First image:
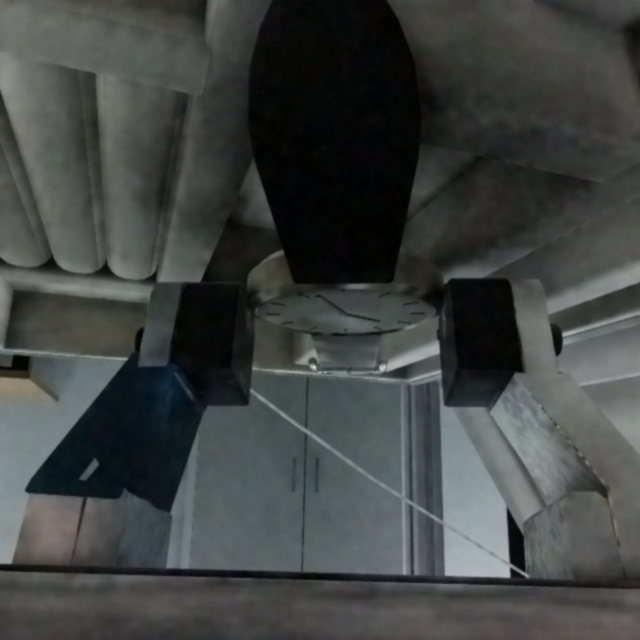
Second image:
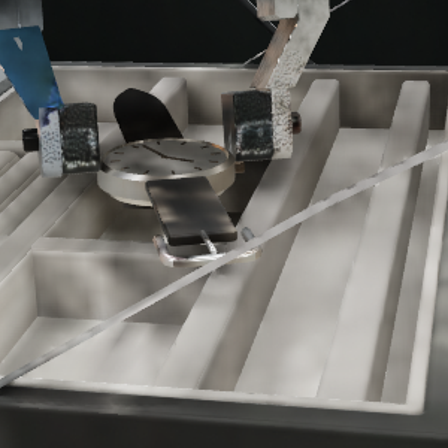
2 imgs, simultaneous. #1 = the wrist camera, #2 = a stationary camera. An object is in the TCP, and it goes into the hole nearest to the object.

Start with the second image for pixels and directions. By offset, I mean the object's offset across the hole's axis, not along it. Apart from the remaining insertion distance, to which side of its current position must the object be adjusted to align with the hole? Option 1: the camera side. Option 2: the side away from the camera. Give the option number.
2
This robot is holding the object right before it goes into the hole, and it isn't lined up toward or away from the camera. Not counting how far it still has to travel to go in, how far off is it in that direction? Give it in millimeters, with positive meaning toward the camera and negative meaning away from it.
+4 mm
